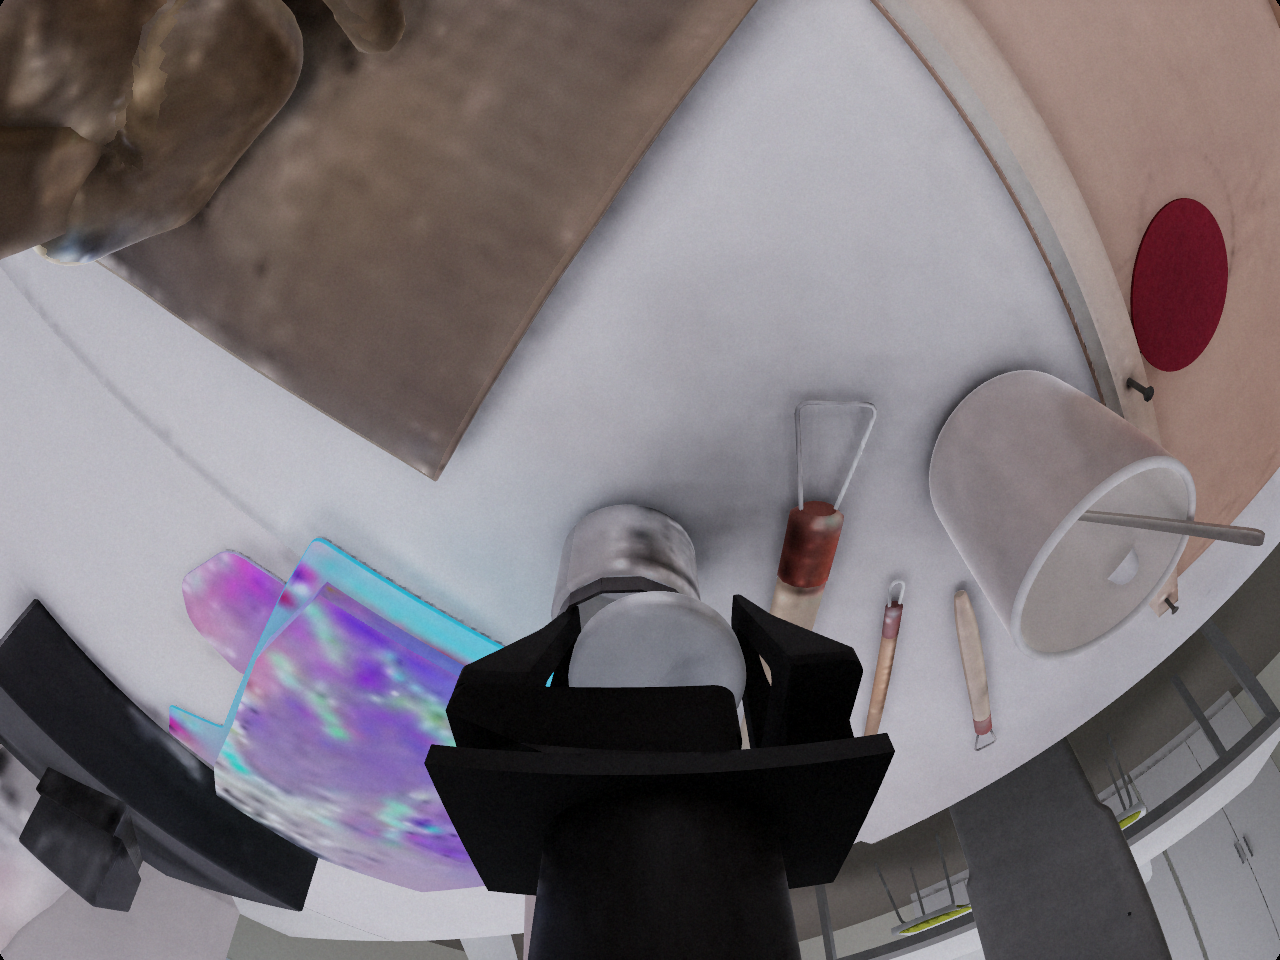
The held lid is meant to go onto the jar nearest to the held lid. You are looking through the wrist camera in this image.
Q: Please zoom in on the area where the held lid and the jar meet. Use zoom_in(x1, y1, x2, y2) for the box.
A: zoom_in(520, 430, 860, 770)
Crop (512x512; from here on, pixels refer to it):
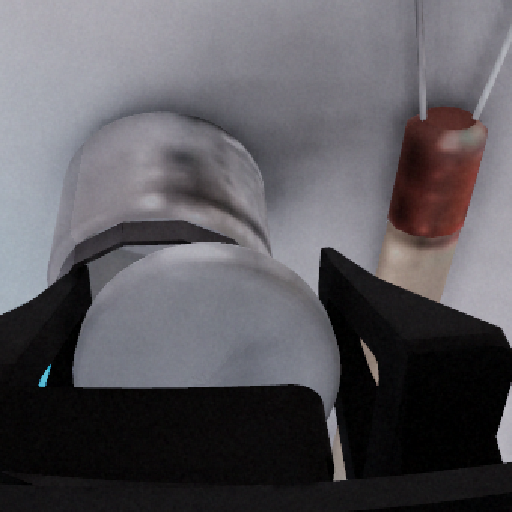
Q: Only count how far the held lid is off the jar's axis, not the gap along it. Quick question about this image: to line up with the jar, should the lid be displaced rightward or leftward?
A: It should be displaced leftward.
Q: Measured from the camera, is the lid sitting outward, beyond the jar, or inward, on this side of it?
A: Inward
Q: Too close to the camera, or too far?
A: Too close.
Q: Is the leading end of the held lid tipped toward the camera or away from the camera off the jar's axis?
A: away
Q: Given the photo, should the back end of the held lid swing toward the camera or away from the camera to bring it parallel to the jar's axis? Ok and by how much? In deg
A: away, 22 degrees
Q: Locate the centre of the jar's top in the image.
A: (159, 317)
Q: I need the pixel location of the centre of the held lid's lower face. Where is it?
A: (206, 361)
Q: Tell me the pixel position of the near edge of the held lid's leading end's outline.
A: (208, 242)
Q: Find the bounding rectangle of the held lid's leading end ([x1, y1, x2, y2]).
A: [77, 242, 334, 463]
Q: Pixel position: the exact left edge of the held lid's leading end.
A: (77, 359)
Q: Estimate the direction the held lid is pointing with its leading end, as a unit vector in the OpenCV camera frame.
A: [0.01, -0.16, 0.99]
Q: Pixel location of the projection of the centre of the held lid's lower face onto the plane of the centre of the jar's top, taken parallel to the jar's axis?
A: (205, 309)
